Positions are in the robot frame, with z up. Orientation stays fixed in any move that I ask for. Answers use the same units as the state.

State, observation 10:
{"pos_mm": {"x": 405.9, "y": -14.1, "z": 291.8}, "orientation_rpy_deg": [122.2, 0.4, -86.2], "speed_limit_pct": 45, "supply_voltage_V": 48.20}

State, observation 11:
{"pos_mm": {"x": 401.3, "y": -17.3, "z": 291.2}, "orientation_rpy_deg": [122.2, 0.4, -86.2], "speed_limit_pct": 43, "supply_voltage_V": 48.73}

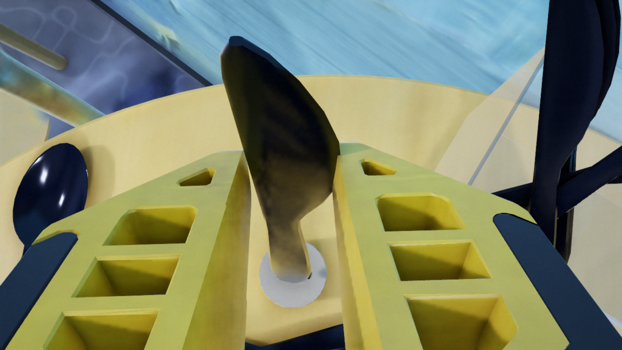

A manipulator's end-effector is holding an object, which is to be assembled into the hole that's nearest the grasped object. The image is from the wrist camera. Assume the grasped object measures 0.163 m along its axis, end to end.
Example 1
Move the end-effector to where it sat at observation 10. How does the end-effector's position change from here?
{"x": 4.6, "y": 3.2, "z": 0.6}
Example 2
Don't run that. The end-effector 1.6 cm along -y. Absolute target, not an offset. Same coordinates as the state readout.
{"x": 401.3, "y": -33.3, "z": 291.2}
